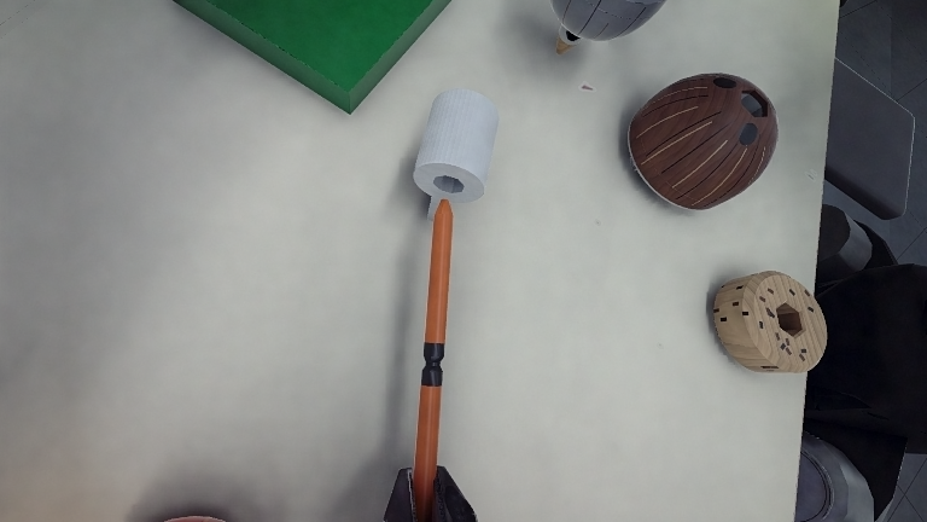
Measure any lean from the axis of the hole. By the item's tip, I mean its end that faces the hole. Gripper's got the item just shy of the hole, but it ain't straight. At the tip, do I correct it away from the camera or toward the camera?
Away

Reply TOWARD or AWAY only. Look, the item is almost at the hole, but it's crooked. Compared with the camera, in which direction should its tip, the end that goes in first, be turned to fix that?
AWAY

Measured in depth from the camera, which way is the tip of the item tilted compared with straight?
Toward the camera

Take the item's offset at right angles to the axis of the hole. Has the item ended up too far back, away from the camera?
No

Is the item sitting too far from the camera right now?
No

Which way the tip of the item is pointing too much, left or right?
It points too much to the left.

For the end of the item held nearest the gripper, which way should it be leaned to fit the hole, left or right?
left

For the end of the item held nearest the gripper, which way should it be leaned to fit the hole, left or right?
left
